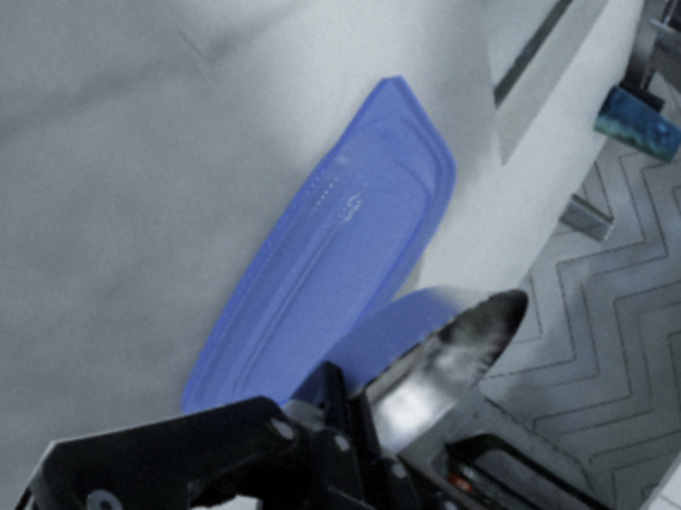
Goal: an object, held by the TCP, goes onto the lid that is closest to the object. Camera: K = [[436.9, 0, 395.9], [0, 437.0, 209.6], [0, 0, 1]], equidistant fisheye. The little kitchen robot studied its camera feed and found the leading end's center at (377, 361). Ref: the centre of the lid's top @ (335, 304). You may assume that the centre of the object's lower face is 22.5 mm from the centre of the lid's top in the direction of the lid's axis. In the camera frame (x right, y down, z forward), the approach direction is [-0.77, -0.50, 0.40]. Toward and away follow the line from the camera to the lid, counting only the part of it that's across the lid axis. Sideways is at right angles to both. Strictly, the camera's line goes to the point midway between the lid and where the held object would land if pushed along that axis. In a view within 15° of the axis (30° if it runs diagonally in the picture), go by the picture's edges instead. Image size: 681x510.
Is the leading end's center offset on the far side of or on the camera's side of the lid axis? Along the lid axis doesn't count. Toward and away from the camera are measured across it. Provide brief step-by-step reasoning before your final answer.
Leading end at (377, 361), lid at (335, 304)
Gap along the axis ≈ 22.5 mm
Pushed straight on, it lands at (340, 332)
Its miss has a component of 21.4 px away from the camera
Scale that way ≈ 0.82 px/mm
Offset = 21.4 / 0.82 = 26.1 mm
So: far side
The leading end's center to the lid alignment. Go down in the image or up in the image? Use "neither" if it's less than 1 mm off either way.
up
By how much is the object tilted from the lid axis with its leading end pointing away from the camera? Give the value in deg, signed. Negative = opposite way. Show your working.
If it were straight, the object would be seen about 76° from end-on
It's seen about 70° from end-on
Its tail end leans 76 - 70 = 6° towards the camera, so its leading end points away from the camera
So: 6
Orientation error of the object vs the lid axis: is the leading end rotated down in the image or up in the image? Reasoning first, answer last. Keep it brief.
Leading end at (377, 361)
20 mm back along its center line: (405, 394)
If it were straight, that would be at (411, 388)
The difference has a component of 7.9 px down in the image
At about 2.26 px/mm, that's 7.9 / 2.26 = 3.5 mm
Its tail end leans asin(3.5 / 20) = 10° that way, so its leading end points up in the image
So: up
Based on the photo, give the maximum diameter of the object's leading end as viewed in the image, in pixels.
207
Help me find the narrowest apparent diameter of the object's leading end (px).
73
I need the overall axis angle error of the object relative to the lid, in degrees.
12
